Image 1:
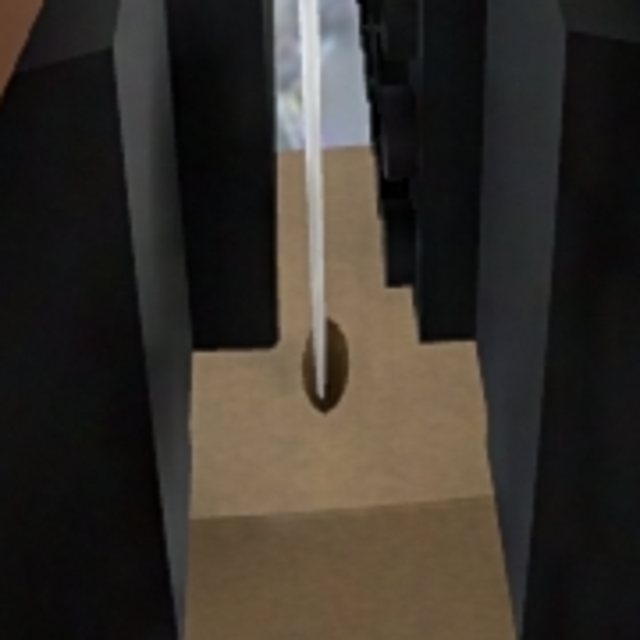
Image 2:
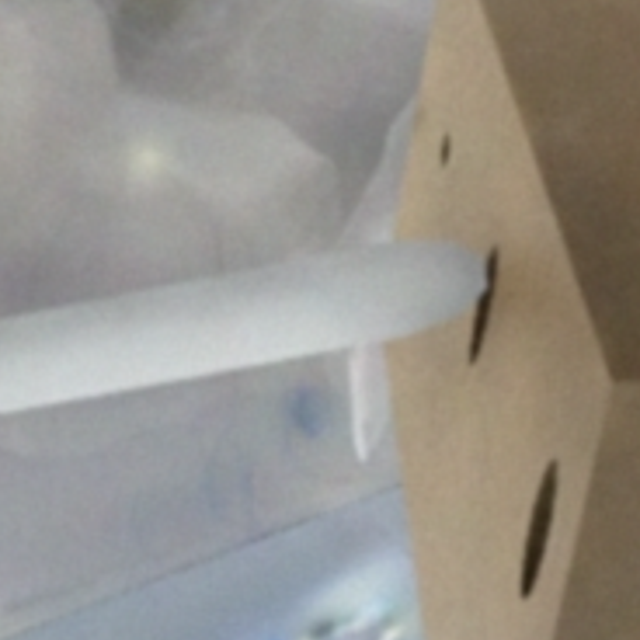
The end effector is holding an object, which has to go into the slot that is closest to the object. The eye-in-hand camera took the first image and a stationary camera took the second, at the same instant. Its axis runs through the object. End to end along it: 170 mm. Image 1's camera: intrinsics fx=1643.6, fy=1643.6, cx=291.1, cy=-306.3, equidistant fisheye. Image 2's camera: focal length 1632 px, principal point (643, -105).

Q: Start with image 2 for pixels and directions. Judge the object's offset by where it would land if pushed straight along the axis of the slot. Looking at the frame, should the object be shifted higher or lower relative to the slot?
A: Lower
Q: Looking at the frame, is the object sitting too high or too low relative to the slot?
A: Too high
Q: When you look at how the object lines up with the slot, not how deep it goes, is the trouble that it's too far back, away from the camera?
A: No
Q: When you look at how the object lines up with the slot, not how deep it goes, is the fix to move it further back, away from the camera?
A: Yes
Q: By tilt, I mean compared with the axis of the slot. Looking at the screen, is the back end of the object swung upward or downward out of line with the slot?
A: downward
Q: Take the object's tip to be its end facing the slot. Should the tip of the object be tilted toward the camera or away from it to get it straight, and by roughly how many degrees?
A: Away from the camera, 12°
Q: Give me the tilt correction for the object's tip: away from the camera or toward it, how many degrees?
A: Away from the camera, 12°
